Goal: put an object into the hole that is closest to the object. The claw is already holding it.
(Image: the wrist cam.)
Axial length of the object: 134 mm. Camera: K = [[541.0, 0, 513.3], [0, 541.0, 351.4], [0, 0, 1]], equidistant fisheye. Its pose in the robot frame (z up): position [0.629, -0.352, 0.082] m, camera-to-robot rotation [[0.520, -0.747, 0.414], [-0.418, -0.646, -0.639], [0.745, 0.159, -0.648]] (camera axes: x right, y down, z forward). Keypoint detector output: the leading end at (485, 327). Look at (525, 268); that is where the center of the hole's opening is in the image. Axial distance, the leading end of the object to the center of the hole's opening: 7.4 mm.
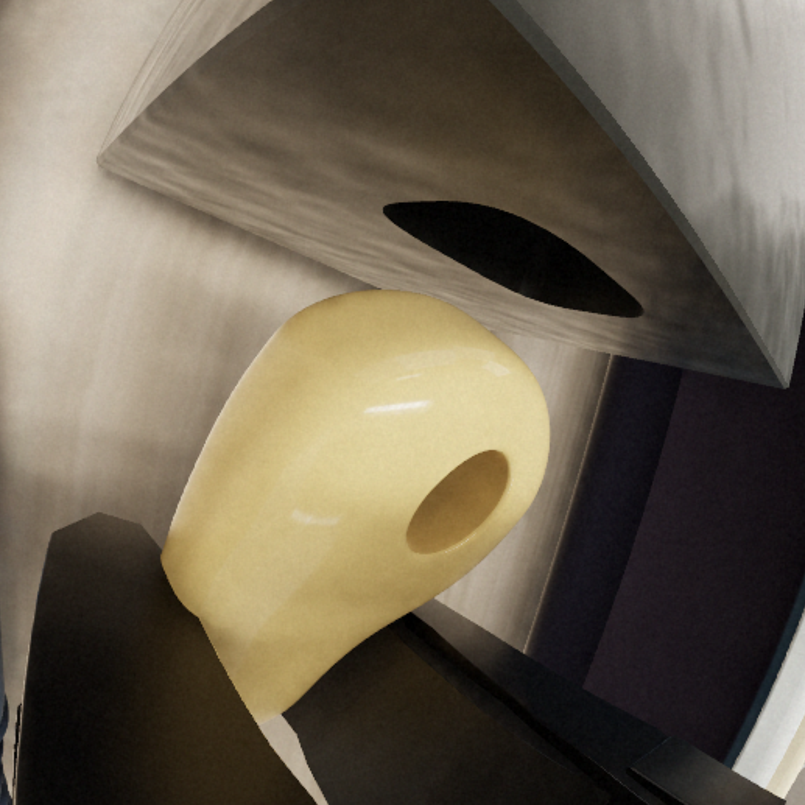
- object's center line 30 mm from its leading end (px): (288, 599)
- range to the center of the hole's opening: 5.1 cm
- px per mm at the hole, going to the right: 10.6
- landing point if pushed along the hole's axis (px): (512, 238)
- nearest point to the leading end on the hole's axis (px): (503, 343)
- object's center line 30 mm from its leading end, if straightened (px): (387, 670)
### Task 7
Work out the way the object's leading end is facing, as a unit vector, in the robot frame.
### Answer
[0.91, 0.27, 0.32]
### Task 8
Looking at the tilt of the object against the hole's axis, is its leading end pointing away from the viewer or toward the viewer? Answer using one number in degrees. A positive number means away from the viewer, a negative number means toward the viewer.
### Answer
-6.3
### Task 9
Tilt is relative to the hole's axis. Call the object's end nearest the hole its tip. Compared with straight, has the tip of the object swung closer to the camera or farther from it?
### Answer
closer
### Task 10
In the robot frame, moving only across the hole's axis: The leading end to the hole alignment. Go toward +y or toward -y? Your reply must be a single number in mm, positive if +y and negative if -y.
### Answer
-6
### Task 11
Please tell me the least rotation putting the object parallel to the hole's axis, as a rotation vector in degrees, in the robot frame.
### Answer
[-8, 17, 9]
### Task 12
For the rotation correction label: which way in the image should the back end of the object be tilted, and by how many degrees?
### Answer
Right, 20.1°
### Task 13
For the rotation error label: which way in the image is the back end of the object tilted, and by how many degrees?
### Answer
Left, 20.1°
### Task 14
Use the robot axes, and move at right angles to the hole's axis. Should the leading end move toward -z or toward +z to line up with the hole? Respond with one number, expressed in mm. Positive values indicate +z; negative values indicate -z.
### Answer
-4
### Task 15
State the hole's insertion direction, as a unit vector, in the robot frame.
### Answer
[0.90, 0.44, 0.00]
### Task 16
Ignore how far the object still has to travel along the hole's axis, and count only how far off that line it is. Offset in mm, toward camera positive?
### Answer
8 mm
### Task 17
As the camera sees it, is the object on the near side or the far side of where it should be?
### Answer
the near side
